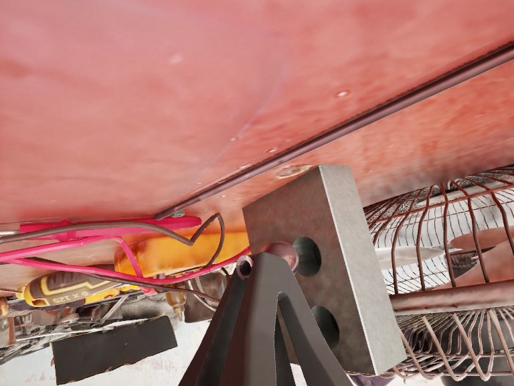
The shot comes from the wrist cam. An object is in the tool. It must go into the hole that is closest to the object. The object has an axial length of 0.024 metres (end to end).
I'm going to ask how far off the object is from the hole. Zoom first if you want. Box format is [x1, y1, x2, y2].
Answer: [190, 180, 340, 330]
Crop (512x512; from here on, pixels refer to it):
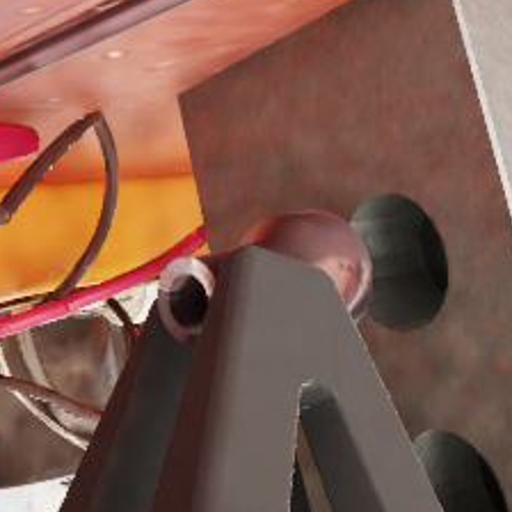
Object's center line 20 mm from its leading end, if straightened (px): (197, 297)
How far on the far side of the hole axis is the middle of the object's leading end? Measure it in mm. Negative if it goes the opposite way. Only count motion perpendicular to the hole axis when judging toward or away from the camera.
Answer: 1.8
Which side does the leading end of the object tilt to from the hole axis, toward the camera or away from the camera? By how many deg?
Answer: Away, 11 degrees
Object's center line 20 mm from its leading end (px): (218, 294)
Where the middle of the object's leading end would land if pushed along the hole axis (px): (383, 259)
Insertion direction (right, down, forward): [0.81, -0.04, 0.58]
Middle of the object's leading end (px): (328, 271)
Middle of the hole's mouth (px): (393, 263)
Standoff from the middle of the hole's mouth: 9.5 mm
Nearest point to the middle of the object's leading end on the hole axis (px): (338, 274)
